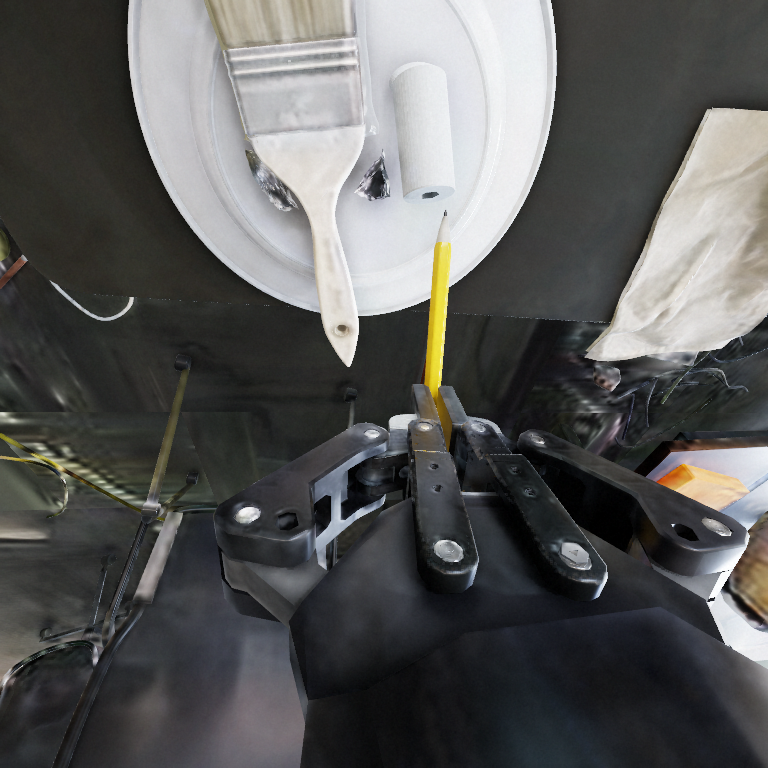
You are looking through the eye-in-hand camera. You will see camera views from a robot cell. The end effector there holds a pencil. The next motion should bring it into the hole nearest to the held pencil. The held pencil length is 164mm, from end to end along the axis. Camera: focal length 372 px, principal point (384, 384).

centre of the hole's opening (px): (429, 195)
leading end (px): (445, 209)
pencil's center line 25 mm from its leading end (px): (441, 271)
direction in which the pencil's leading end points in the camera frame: [0.05, -0.98, -0.17]
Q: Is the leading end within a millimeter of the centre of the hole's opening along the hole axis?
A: no
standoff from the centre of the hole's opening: 6.3 mm
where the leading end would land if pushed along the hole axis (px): (444, 194)
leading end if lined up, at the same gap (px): (430, 211)
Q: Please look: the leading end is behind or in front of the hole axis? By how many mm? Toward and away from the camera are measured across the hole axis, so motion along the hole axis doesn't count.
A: 1.7 mm behind
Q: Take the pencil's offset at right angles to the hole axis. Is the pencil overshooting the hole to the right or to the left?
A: right
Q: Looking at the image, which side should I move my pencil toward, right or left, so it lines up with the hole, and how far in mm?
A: Left, 6.3 mm
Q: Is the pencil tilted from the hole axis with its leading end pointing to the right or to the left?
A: right
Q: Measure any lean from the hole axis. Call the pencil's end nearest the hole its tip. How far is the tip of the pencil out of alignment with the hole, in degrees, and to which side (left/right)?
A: 10 degrees, right
